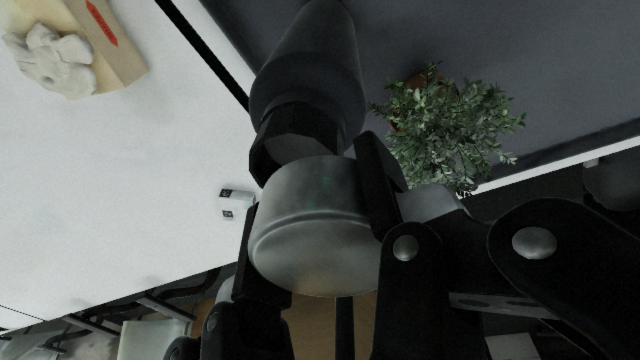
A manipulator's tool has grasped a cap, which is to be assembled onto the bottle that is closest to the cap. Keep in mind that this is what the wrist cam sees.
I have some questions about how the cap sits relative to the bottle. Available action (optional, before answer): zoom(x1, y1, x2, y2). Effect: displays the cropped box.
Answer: zoom(140, 30, 460, 350)
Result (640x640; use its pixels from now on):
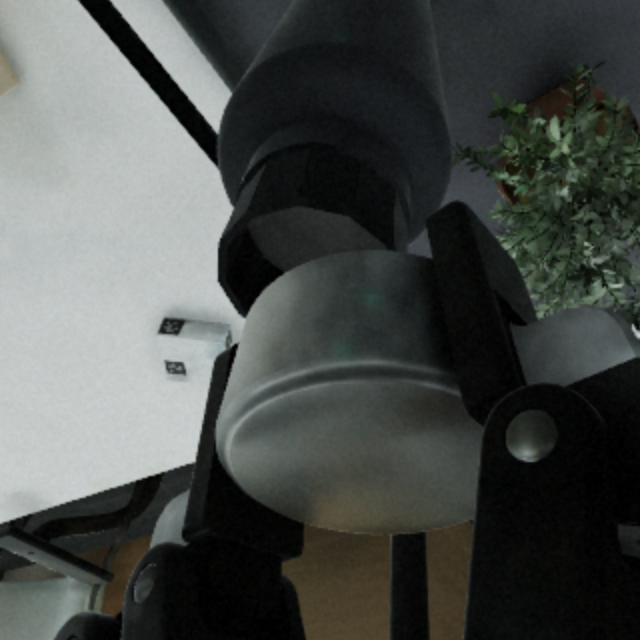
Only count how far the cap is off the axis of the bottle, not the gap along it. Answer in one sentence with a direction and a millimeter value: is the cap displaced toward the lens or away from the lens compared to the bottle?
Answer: It is displaced 5 mm toward the lens.
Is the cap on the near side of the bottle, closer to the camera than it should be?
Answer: Yes
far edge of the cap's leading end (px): x=359, y=428
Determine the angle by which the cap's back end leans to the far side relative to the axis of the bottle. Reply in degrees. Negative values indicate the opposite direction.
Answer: +1
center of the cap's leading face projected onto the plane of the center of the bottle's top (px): x=380, y=272
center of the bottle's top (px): x=310, y=280
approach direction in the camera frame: [0.07, -0.67, 0.74]
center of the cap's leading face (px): x=375, y=354
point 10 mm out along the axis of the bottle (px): x=304, y=310
